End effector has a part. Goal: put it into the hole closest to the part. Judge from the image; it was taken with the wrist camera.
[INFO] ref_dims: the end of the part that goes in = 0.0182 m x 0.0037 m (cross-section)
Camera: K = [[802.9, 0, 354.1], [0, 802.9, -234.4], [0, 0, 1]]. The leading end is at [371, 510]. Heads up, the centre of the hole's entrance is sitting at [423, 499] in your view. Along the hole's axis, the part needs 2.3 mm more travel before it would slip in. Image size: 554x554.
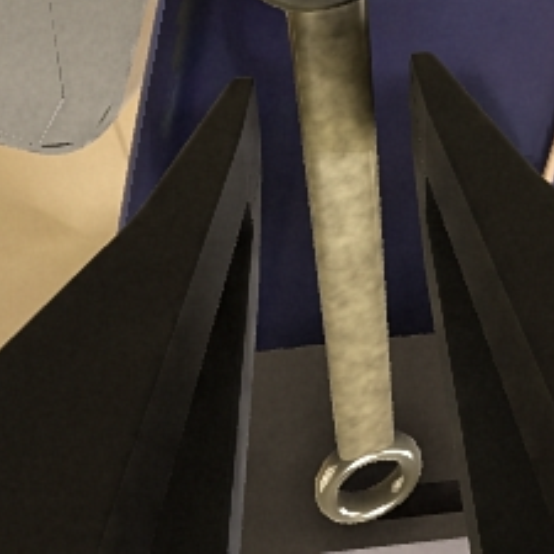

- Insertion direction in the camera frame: [0.08, 0.94, 0.33]
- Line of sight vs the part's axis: 27.2°
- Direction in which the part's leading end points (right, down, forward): [0.06, 0.94, 0.34]
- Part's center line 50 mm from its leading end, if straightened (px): [347, 296]

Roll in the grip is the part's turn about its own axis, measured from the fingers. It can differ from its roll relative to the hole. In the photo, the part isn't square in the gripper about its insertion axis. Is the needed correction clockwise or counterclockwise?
Clockwise

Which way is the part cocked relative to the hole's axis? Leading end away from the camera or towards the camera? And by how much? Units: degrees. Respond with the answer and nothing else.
Away, 0.6°

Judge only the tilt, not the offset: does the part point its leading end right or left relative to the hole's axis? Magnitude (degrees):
Left, 0.9°

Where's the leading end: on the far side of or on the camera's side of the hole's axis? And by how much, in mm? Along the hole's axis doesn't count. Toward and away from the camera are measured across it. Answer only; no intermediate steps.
Camera's side, 1.9 mm

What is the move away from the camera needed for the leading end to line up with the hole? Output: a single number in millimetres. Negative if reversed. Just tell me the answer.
1.9

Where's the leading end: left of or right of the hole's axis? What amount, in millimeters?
Left, 9.0 mm

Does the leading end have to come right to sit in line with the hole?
Yes

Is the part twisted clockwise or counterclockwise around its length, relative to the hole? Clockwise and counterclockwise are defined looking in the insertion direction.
Counterclockwise

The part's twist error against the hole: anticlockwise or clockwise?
The twist error is anticlockwise.
